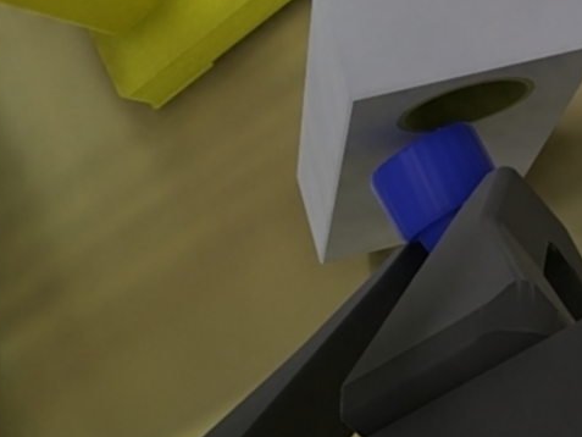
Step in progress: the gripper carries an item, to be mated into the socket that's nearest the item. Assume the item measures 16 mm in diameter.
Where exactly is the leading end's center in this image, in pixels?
(418, 151)
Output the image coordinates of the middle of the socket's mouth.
(465, 105)
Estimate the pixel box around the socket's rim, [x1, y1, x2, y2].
[403, 80, 527, 129]
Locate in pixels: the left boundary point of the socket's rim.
(404, 123)
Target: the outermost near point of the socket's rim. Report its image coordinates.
(462, 87)
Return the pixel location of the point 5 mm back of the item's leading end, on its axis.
(437, 182)
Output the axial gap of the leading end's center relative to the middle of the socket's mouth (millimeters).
2.8
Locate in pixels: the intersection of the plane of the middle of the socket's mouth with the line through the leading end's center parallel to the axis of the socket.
(413, 131)
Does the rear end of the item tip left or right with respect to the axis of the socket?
Right
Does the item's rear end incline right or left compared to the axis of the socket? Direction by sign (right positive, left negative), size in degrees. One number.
14
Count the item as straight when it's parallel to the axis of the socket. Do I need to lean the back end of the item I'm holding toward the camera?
Yes.
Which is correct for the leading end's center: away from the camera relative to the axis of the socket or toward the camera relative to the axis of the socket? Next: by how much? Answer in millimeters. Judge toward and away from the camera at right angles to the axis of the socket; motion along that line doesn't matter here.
5.2 mm away
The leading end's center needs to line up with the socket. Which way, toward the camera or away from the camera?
Toward
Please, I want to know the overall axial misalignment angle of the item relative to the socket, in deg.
15
